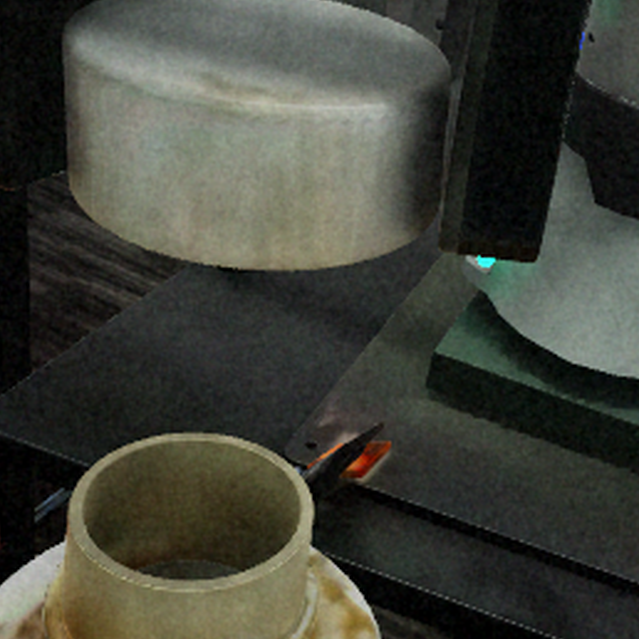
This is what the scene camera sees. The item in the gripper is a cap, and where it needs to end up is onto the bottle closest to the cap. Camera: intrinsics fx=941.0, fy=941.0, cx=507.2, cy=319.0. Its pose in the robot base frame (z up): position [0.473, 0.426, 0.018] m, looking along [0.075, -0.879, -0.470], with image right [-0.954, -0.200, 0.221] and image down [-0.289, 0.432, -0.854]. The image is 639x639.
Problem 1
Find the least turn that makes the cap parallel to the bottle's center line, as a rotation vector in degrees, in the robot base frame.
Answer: [4, -2, 0]
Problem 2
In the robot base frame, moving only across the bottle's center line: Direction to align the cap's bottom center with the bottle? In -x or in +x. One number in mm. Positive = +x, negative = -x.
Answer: 2.6
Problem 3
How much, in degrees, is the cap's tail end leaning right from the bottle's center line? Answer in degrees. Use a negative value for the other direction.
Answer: -4
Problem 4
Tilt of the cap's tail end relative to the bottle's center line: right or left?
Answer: left
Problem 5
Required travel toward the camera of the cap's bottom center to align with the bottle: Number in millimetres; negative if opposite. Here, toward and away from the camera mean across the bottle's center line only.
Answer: 0.0
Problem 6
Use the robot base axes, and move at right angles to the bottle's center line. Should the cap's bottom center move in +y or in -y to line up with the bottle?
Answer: +y
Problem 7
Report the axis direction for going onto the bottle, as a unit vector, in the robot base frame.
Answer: [0.00, 0.00, -1.00]
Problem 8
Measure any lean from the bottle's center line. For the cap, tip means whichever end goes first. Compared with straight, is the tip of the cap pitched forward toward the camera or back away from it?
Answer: The tip is pitched back away from the camera.
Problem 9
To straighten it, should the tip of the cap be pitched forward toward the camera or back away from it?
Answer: The tip should be pitched forward toward the camera.
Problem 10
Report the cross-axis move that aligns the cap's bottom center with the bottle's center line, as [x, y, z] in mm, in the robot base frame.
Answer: [2.6, 1.2, 0.0]
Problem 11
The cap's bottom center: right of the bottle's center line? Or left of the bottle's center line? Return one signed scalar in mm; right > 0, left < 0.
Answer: 2.9
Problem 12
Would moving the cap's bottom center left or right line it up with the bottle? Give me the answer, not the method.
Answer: left
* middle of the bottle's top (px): (196, 502)
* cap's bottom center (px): (263, 184)
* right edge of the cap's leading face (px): (438, 196)
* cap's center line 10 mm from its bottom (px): (267, 55)
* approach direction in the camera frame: [-0.22, 0.85, 0.47]
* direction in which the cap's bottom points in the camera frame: [-0.17, 0.83, 0.53]
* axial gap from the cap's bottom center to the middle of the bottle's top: 32.0 mm
